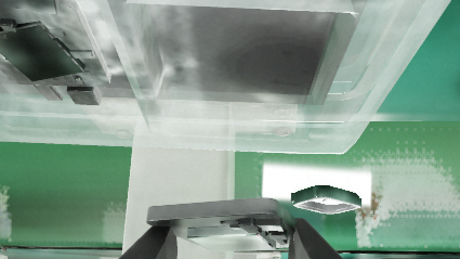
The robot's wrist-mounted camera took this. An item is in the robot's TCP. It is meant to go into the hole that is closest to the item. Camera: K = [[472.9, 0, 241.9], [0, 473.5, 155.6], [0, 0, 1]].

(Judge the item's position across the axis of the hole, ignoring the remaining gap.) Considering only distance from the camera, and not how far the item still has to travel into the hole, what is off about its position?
It is too far from the camera
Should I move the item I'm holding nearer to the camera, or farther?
I should move it nearer.
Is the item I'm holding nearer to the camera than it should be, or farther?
It's farther than it should be.
